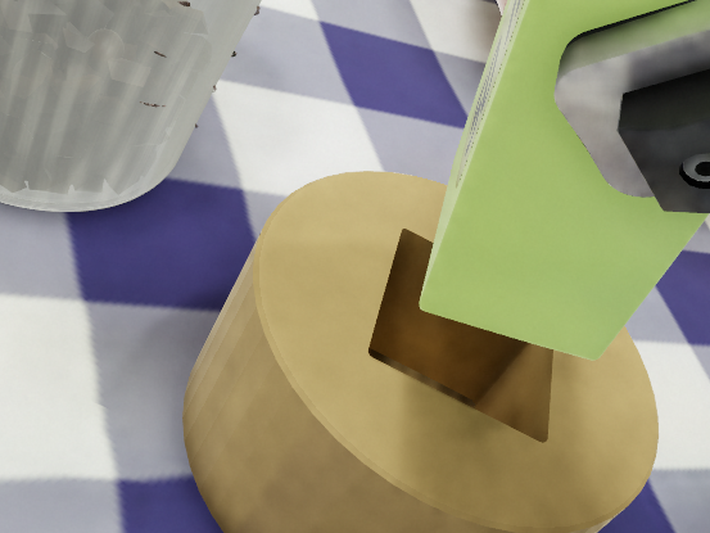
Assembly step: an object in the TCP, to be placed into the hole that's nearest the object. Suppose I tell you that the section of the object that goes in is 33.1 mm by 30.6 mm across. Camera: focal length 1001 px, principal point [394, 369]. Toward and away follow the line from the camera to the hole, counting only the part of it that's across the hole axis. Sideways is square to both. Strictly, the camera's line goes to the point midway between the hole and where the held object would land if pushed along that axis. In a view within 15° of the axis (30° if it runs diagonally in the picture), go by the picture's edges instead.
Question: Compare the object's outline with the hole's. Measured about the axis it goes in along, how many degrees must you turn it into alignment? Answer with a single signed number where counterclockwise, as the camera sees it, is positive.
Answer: -3 degrees
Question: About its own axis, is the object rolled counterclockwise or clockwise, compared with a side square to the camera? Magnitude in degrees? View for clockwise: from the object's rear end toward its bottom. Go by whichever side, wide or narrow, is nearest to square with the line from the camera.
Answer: counterclockwise, 14°
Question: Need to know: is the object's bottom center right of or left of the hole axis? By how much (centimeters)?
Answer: left, 0.03 cm
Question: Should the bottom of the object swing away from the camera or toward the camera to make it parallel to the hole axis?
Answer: toward
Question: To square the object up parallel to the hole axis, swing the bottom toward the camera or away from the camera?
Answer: toward
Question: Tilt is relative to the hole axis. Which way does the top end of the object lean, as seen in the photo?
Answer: Left
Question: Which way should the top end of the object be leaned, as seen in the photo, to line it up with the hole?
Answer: Right
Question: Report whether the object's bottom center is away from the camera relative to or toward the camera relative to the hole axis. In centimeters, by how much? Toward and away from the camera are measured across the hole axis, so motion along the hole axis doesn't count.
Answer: toward, 0.05 cm
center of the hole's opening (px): [470, 330]
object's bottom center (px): [519, 264]
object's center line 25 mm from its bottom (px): [565, 175]
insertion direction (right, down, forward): [-0.44, 0.60, 0.67]
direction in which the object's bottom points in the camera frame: [-0.16, 0.43, 0.89]
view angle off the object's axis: 36°
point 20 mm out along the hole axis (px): [528, 255]
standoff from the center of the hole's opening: 1.78 cm
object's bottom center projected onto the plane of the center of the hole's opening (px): [468, 330]
